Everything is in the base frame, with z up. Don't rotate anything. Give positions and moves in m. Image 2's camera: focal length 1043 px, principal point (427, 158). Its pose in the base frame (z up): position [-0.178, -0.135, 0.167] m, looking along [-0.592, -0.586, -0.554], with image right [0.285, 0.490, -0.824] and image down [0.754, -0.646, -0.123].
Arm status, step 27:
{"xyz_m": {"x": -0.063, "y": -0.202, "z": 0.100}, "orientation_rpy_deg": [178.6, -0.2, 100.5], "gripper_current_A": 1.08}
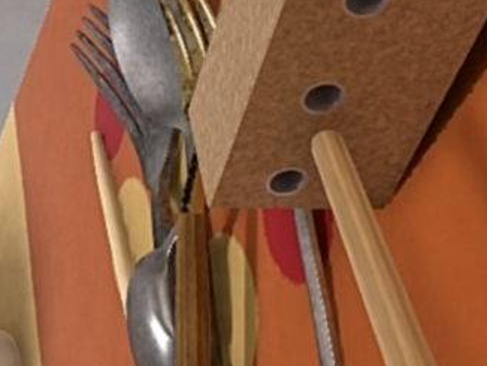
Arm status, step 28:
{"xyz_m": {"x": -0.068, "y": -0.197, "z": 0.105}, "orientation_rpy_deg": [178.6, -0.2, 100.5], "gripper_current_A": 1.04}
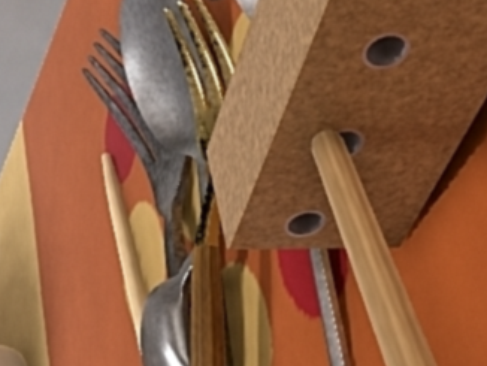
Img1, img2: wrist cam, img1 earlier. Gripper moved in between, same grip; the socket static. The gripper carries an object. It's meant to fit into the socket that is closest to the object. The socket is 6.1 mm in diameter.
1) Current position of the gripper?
{"x": -0.068, "y": -0.197, "z": 0.105}
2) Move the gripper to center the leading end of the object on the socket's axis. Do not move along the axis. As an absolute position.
{"x": -0.068, "y": -0.198, "z": 0.101}
